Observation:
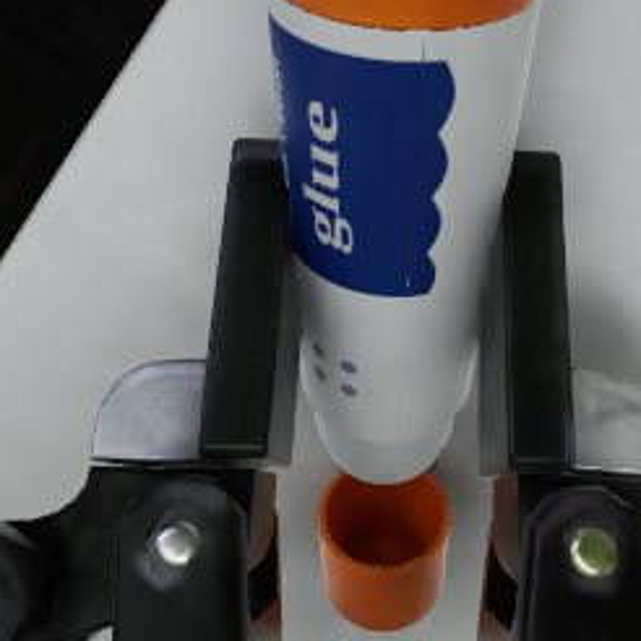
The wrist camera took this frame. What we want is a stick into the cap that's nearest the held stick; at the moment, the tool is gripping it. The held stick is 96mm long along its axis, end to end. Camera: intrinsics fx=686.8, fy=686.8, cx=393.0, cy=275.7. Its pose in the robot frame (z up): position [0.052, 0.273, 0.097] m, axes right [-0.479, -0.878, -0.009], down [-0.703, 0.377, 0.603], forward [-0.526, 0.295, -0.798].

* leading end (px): (383, 430)
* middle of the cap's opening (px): (384, 511)
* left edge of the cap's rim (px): (324, 510)
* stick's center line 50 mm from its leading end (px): (394, 207)
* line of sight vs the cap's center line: 34.0 degrees
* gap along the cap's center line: 28.4 mm
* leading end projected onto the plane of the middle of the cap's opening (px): (383, 523)

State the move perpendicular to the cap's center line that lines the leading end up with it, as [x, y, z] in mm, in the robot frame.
[-0.1, -0.1, -2.8]

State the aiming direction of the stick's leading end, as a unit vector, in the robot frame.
[-0.85, 0.51, -0.12]

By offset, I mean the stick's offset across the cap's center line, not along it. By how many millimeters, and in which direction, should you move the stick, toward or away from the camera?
2.8 mm away from the camera

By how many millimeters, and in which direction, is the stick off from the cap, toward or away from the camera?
2.8 mm toward the camera

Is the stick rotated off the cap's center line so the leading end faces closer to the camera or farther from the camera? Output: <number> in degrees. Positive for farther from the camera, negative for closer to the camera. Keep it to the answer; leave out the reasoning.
6.8

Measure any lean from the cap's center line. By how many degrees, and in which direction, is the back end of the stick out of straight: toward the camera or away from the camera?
6.8°, toward the camera

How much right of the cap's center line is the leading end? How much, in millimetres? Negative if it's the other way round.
-0.2
